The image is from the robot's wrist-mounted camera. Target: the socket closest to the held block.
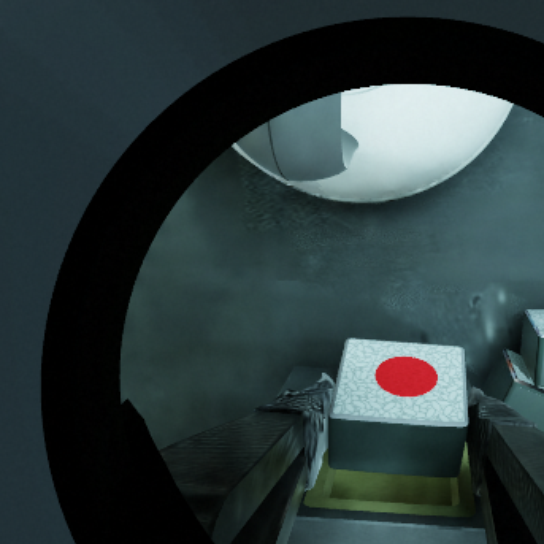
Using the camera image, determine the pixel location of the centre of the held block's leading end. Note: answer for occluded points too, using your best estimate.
(397, 431)

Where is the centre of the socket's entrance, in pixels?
(394, 463)

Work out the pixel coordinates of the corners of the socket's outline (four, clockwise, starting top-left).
(340, 428), (453, 436), (462, 507), (320, 497)

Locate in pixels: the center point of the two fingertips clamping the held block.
(400, 396)

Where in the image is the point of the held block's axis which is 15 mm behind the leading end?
(401, 394)

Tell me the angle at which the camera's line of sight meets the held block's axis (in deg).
47

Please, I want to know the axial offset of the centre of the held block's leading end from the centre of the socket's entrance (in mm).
13

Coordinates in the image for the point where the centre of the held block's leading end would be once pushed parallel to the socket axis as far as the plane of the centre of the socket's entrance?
(394, 466)

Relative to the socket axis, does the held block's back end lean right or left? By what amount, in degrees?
1 degree right

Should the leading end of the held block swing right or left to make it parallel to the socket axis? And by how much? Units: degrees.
1 degree right

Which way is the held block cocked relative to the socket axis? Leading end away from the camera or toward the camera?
Away

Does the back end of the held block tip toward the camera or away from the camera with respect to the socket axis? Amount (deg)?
14 degrees toward
